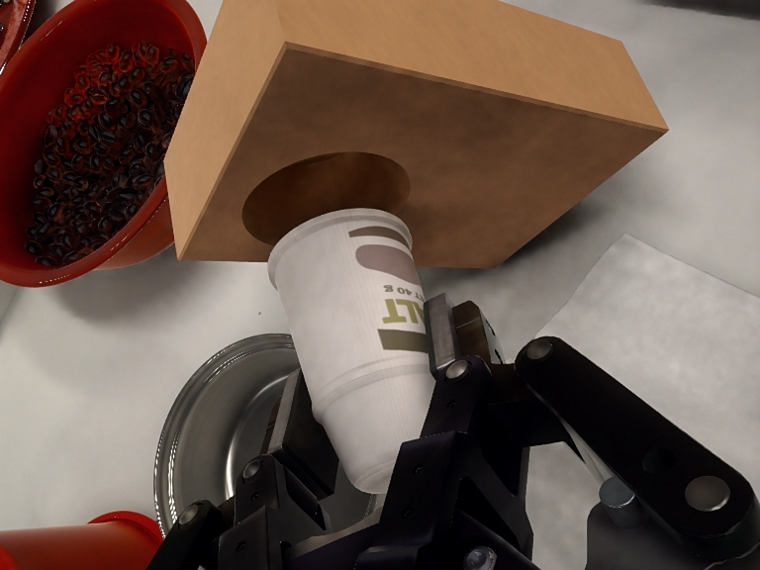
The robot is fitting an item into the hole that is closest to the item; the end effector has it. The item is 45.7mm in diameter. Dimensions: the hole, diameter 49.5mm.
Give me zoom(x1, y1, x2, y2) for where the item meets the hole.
zoom(100, 120, 550, 570)
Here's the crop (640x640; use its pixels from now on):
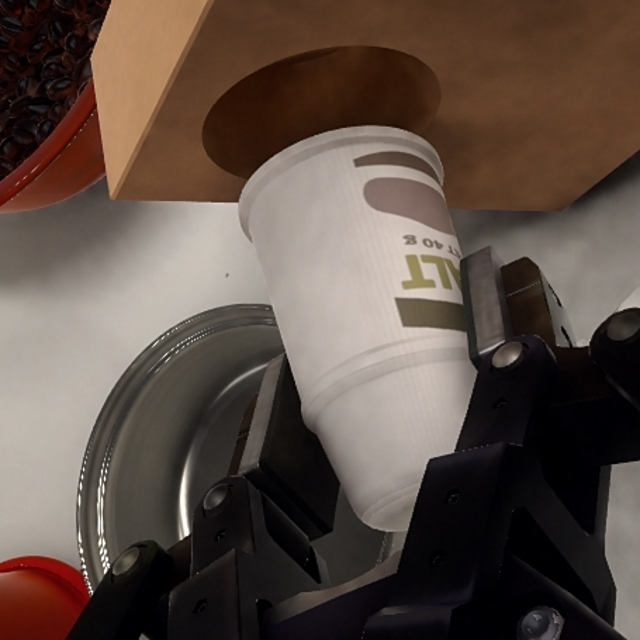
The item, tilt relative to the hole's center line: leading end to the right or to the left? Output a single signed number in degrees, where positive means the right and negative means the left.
-2
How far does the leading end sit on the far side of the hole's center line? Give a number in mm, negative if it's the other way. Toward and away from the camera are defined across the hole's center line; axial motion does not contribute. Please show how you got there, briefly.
Leading end at [341, 192], hole at [324, 122]
Gap along the axis ≈ 7.0 mm
Pushed straight in, it lands at [334, 165]
Its miss has a component of 44.4 px further from the camera
Scale that way ≈ 2.34 px/mm
Offset = 44.4 / 2.34 = 19.0 mm
Answer: 19.0
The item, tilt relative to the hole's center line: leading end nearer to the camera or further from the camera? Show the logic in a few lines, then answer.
If it were straight, the item would be seen about 63° from end-on
It's seen about 56° from end-on
Its tail end leans 63 - 56 = 7° nearer to the camera, so its leading end points further from the camera
Answer: Further
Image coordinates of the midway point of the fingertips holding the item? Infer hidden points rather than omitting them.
[403, 332]
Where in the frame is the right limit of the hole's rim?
[441, 93]
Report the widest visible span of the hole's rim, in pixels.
244 px
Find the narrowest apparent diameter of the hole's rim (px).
129 px
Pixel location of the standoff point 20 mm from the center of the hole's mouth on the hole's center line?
[346, 207]
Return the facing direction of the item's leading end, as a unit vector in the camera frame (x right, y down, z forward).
[-0.27, -0.82, 0.50]
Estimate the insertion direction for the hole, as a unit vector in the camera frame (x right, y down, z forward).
[-0.25, -0.89, 0.39]
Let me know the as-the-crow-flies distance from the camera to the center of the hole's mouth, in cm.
18.7 cm
